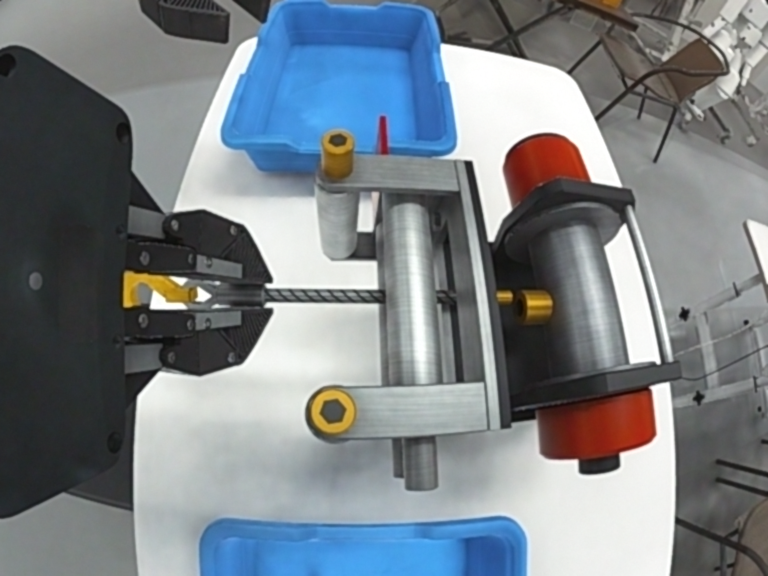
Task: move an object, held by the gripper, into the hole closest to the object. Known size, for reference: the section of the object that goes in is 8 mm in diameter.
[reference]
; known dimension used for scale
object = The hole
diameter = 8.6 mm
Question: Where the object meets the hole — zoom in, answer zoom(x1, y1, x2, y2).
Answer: zoom(470, 240, 570, 340)
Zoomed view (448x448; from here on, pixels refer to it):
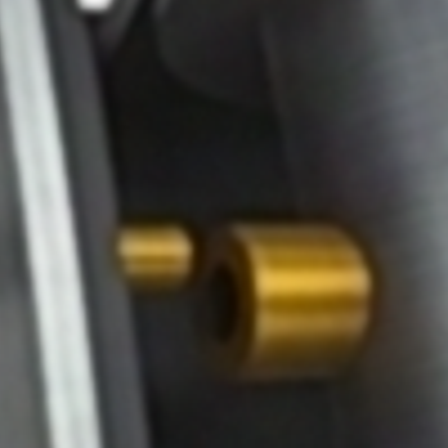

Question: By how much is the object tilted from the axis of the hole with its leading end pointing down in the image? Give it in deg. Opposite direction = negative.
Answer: 0.4

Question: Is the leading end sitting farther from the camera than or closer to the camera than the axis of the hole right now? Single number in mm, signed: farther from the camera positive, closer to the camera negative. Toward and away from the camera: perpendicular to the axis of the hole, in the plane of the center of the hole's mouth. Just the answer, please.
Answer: 4.3

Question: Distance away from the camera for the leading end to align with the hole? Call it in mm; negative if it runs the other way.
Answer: -4.3
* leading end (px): x=180, y=258
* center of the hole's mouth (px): x=223, y=303
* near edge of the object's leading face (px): x=193, y=257
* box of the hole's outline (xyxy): [207, 267, 239, 338]
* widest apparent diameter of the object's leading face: 61 px
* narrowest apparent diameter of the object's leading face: 25 px
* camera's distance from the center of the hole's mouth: 22.2 cm
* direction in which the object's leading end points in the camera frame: [0.99, 0.01, 0.10]
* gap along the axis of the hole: 4.2 mm
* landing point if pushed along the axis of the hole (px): x=209, y=257
